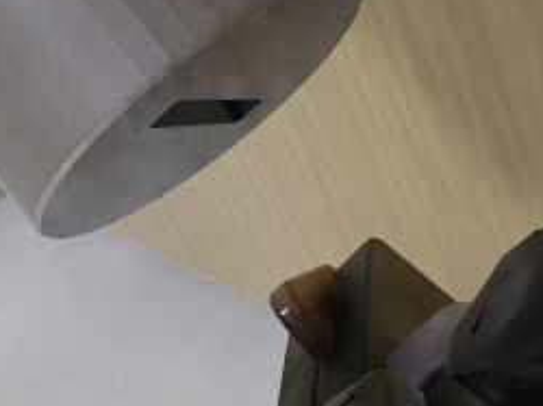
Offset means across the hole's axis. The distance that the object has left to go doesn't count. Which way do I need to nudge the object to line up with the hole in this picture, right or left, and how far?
Right, 4 mm
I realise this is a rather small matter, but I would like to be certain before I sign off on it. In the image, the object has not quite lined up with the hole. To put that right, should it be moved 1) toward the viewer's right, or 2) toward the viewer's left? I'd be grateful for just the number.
1
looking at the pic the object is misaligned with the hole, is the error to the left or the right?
to the left
